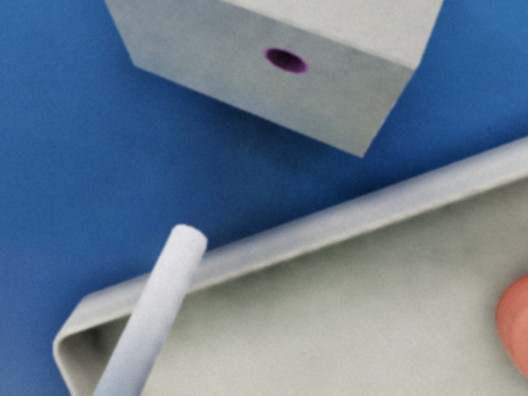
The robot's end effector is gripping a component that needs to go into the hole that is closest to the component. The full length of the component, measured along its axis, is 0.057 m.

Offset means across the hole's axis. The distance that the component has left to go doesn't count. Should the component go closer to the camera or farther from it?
Farther

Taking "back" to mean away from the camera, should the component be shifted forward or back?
back

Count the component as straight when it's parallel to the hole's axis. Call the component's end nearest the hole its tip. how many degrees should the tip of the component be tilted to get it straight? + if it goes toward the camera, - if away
+13.3°

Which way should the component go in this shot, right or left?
It should go right.

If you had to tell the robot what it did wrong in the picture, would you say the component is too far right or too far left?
I'd say it's too far left.

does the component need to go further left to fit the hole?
no
